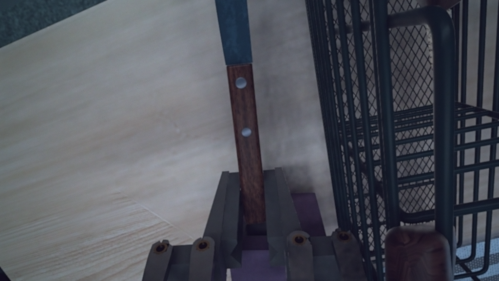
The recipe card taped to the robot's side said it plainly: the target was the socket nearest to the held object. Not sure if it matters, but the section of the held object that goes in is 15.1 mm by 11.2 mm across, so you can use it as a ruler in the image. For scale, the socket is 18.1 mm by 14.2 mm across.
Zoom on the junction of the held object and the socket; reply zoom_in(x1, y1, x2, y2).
zoom_in(200, 140, 340, 280)
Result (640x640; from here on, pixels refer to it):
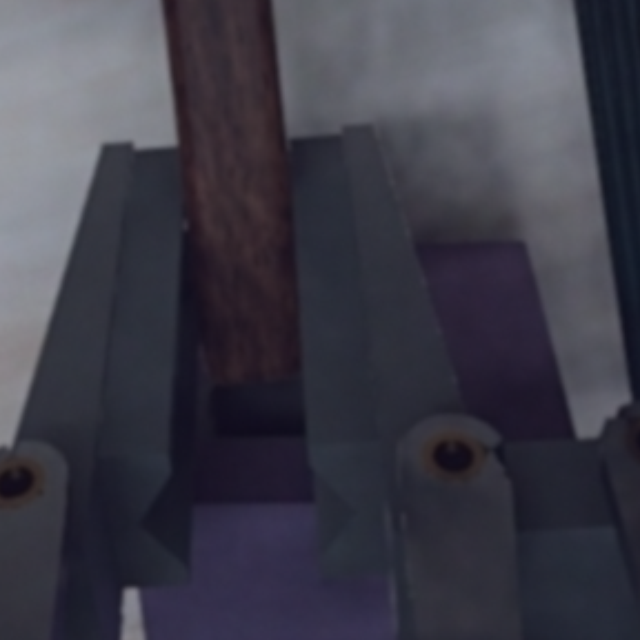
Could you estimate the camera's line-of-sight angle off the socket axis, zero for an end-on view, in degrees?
54.3
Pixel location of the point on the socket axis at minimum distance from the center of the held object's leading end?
[266, 369]
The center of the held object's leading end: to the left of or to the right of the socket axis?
left
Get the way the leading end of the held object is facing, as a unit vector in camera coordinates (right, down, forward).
[0.10, 0.94, 0.34]
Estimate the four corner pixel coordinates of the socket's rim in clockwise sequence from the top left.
[212, 377], [332, 374], [331, 436], [202, 438]
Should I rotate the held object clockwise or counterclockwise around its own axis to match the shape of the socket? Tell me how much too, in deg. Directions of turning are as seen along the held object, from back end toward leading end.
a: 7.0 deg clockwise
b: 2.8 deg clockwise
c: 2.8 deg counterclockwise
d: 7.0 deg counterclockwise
a
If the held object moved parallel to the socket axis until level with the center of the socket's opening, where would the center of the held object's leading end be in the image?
[260, 404]
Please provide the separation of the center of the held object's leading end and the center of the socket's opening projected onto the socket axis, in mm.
6
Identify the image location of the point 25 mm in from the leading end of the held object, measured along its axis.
[240, 214]
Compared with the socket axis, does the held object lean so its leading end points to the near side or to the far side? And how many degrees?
1.7 deg to the far side
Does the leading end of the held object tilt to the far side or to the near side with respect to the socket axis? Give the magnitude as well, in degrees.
1.7 deg to the far side
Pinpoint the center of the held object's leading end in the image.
[257, 368]
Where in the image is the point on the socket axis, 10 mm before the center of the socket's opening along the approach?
[263, 345]
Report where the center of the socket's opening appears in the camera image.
[269, 405]
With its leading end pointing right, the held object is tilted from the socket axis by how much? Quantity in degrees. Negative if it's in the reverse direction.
0.6
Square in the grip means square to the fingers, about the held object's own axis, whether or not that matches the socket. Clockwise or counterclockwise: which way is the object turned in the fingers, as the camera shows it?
counterclockwise
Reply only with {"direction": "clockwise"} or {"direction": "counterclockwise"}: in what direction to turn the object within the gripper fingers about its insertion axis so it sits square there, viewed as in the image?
{"direction": "clockwise"}
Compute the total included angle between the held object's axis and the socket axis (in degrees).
1.8
